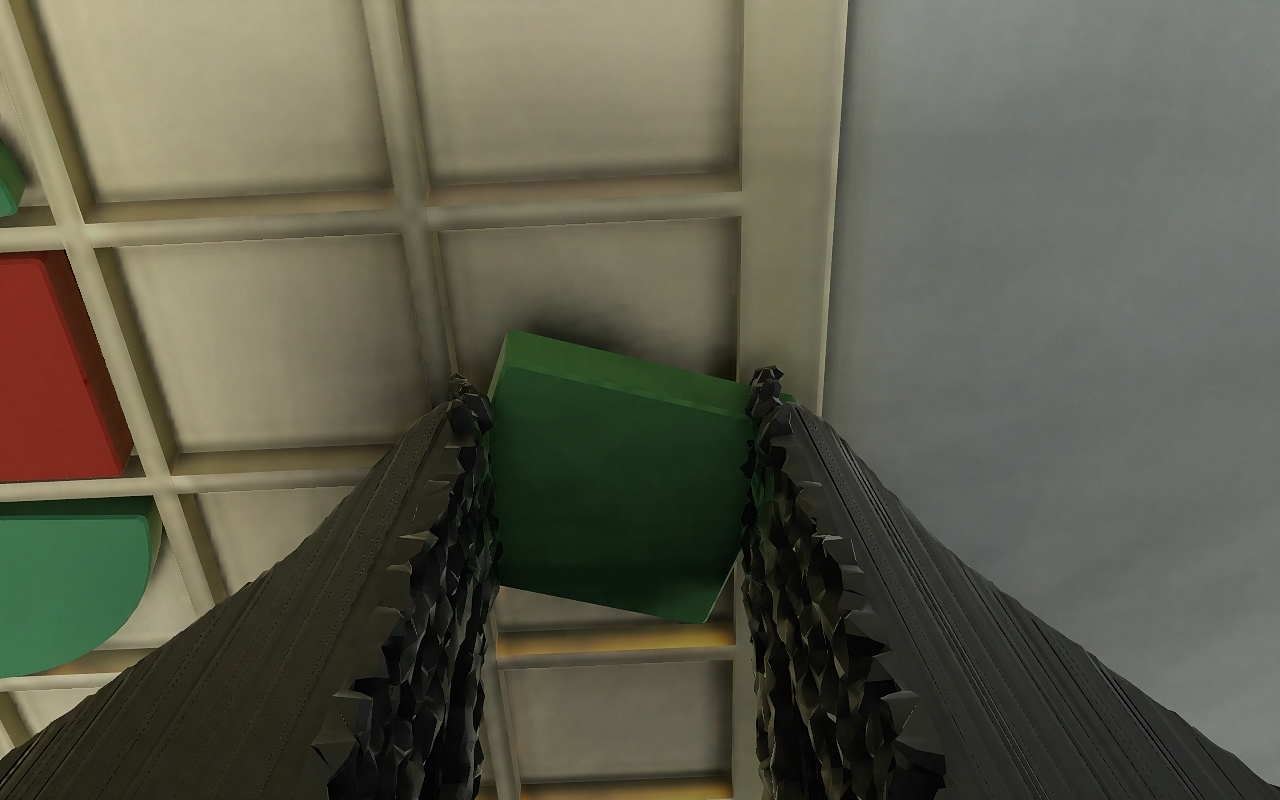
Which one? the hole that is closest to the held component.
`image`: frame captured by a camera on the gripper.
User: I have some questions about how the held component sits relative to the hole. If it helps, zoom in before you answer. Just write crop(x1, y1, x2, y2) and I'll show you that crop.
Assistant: crop(300, 0, 990, 690)
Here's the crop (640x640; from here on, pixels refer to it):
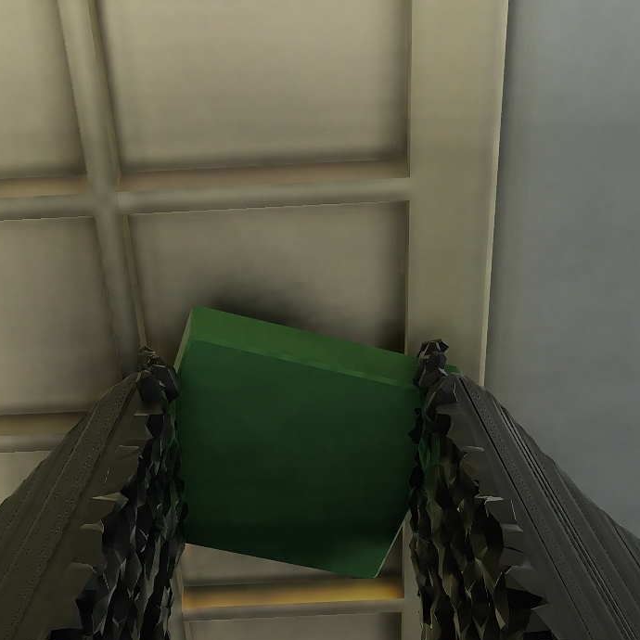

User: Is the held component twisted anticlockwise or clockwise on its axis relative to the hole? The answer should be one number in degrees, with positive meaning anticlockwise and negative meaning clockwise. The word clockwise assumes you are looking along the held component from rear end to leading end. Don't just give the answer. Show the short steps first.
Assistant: Across its leading end, its midline runs from [160, 407] to [414, 462]
Matched to the hole, that would run from [158, 440] to [422, 430]
So it's rolled about 20° clockwise
Answer: -20

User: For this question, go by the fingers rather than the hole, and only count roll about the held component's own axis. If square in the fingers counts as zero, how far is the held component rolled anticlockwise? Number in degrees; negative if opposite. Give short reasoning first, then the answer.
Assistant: Across its leading end, its midline runs from [160, 407] to [414, 462]
Square in the fingers, that would run from [157, 435] to [422, 435]
So it's rolled about 16° clockwise
Answer: -16

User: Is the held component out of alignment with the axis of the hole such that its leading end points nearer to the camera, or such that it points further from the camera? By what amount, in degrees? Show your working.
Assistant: If it were straight, the held component would be seen about 42° from end-on
It's seen about 42° from end-on
Its rear end leans 42 - 42 = 0°
Answer: 0 deg

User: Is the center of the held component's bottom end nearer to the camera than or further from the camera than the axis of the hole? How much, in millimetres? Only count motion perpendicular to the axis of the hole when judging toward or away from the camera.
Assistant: Further, 6.1 mm

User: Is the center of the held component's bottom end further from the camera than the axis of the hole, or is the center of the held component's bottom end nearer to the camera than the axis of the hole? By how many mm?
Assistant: Further, 6.1 mm
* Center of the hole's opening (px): [272, 322]
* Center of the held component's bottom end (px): [290, 435]
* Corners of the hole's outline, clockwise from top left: [117, 211], [410, 199], [408, 419], [152, 429]
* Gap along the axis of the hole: 10.2 mm
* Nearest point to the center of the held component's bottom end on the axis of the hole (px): [271, 387]
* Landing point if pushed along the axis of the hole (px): [290, 369]
